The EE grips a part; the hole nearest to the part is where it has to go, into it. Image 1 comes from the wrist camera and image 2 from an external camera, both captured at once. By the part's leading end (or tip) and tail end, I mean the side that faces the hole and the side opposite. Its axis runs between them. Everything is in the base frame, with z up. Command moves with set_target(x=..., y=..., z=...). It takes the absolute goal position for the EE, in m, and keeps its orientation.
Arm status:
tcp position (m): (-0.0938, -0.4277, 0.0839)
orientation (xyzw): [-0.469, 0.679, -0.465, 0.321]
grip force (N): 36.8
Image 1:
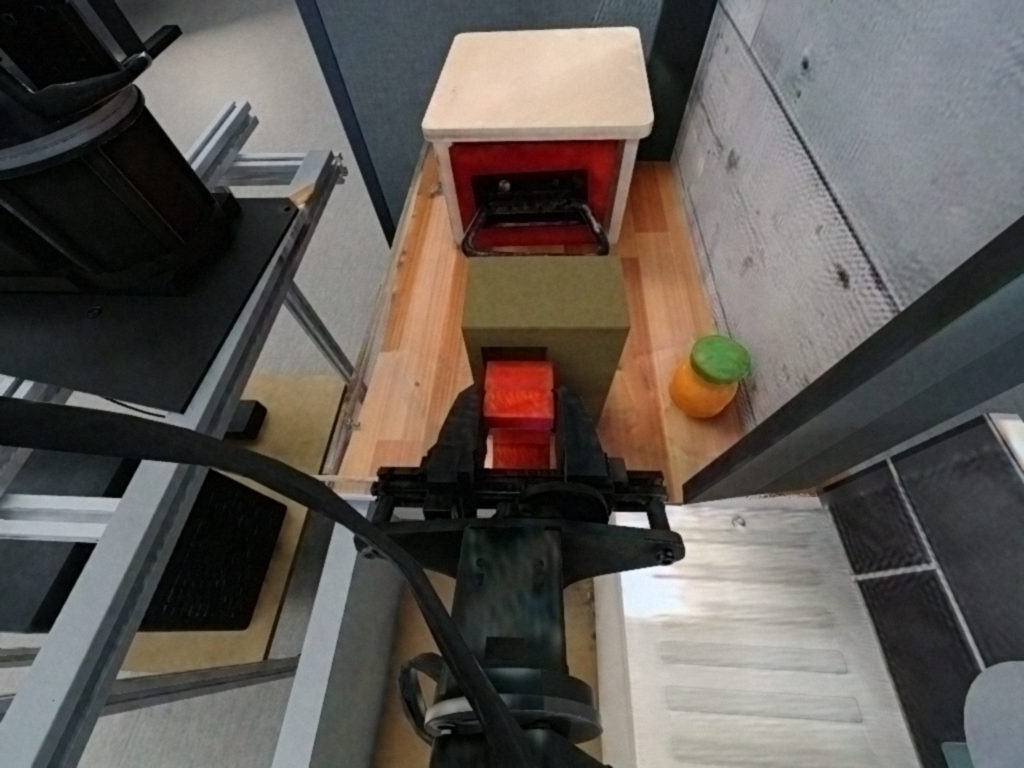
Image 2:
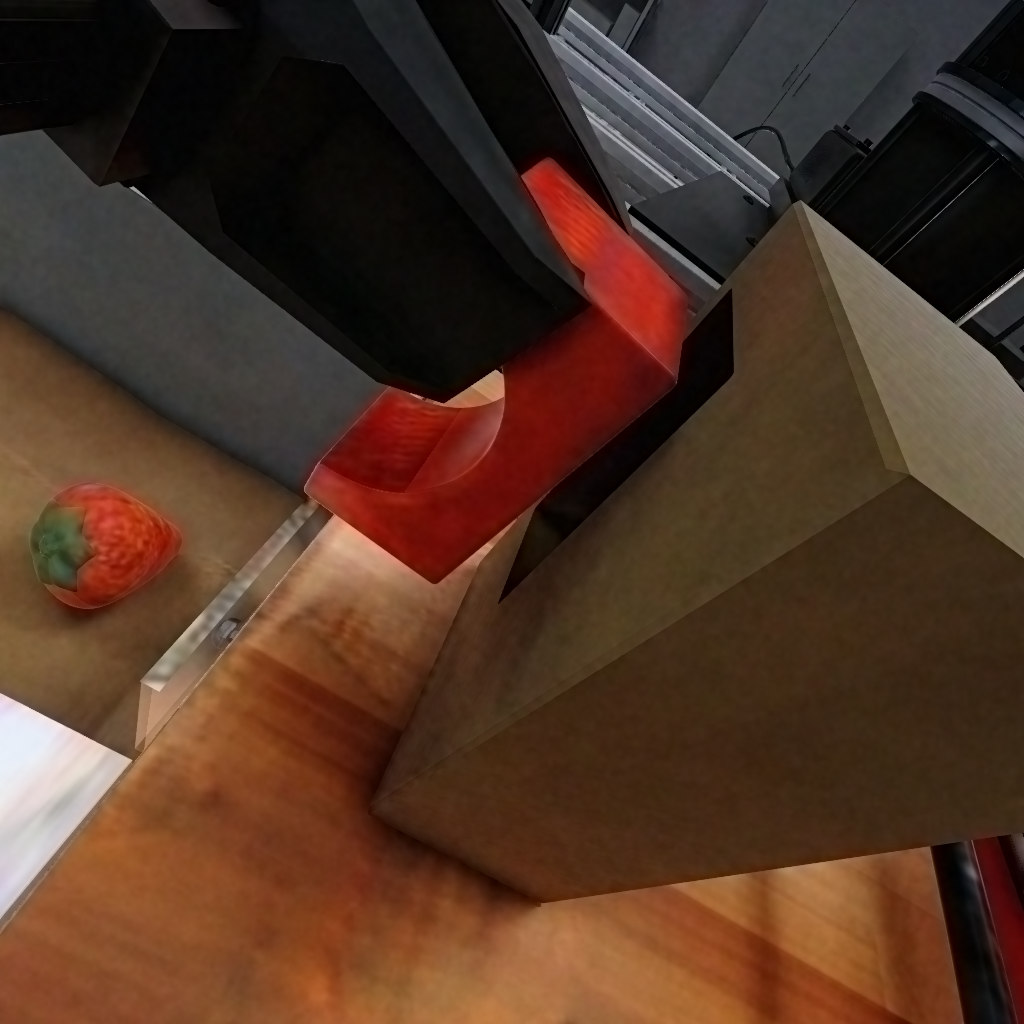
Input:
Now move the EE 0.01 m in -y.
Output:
set_target(x=-0.0938, y=-0.4377, z=0.0839)
